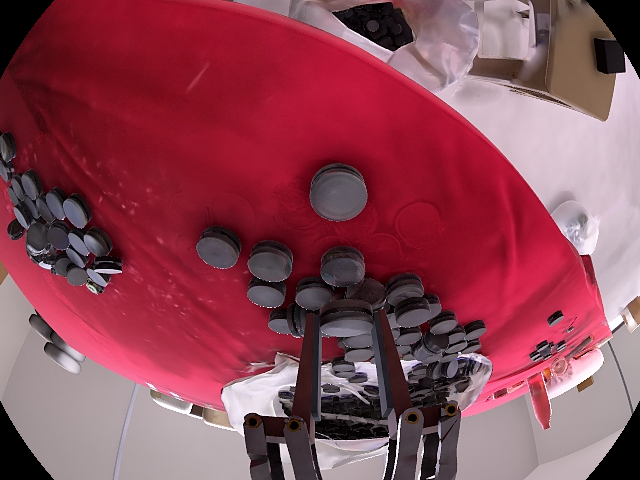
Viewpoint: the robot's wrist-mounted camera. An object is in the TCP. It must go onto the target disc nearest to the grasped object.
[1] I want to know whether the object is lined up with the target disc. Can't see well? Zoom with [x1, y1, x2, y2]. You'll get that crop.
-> [300, 240, 420, 360]
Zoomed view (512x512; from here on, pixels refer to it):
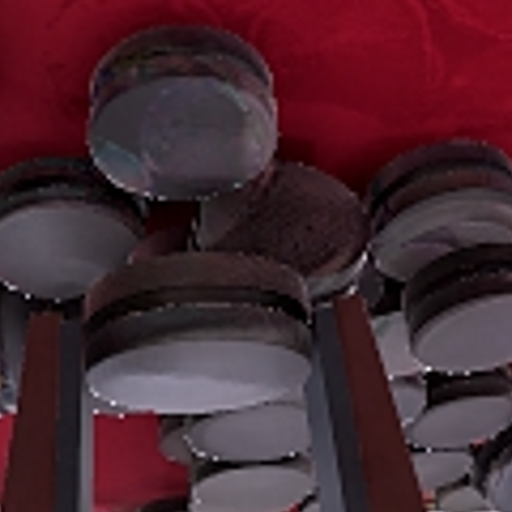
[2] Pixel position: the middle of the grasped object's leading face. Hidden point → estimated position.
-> (195, 298)
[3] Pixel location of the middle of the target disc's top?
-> (183, 142)
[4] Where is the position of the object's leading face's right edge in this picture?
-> (306, 291)
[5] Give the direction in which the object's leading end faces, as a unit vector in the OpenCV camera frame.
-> [0.00, -0.77, 0.64]
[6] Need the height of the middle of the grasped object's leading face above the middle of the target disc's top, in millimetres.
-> 35.3 mm
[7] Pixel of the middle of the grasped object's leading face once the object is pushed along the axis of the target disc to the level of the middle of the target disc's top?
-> (186, 123)
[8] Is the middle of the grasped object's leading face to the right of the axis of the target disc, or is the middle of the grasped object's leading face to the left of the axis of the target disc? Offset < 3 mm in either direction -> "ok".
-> ok
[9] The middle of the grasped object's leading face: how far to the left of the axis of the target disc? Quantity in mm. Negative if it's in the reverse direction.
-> -0.6
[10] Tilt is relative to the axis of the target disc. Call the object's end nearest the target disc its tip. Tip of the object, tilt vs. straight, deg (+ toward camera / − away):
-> 9°
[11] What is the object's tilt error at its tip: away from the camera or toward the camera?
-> The tip is off by 9° toward the camera.
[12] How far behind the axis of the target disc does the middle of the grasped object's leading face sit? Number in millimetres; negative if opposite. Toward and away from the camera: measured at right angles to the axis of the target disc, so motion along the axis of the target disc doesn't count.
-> -5.0
